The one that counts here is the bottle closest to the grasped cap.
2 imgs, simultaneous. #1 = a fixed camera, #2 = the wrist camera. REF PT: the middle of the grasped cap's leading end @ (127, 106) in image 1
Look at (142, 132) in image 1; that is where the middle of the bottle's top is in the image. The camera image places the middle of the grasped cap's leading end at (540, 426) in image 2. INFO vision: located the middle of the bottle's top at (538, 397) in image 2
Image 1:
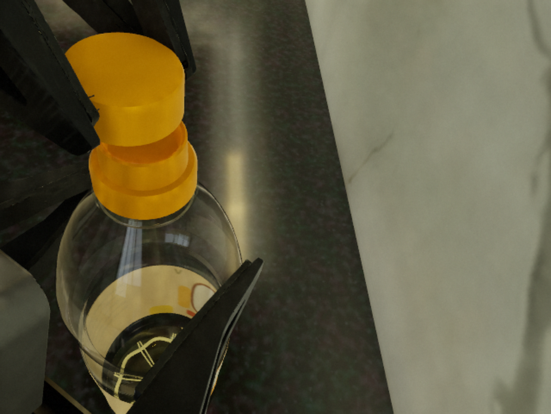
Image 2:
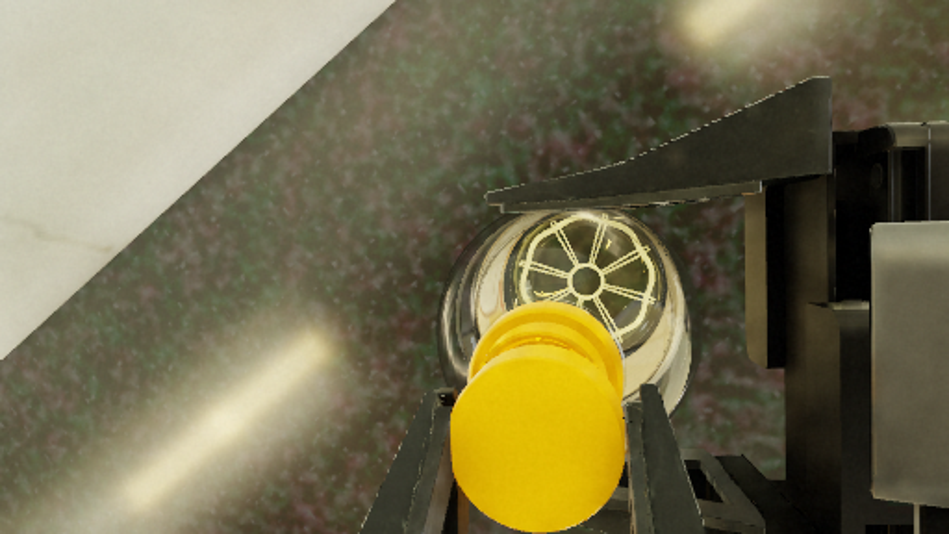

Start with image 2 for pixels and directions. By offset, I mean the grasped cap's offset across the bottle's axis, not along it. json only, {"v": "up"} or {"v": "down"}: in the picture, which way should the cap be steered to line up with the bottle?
{"v": "up"}
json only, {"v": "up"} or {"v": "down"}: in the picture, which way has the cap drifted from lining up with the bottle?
{"v": "down"}
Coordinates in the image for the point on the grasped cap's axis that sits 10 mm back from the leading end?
(535, 442)
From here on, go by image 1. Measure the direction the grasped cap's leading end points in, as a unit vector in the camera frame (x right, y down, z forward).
[-0.20, 0.57, 0.80]
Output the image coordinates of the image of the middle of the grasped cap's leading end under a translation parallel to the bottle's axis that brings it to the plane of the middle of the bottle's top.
(130, 128)
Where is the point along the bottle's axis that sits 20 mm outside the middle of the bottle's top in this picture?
(137, 73)
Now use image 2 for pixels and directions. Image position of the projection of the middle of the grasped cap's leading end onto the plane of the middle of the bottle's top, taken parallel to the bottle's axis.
(544, 415)
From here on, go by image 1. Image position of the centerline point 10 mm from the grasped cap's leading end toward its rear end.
(124, 75)
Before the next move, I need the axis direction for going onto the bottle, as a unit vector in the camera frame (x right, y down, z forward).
[-0.19, 0.58, 0.79]
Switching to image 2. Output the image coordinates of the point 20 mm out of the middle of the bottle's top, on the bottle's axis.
(526, 425)
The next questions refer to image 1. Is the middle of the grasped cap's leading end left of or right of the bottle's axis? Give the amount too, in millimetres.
3.0 mm left
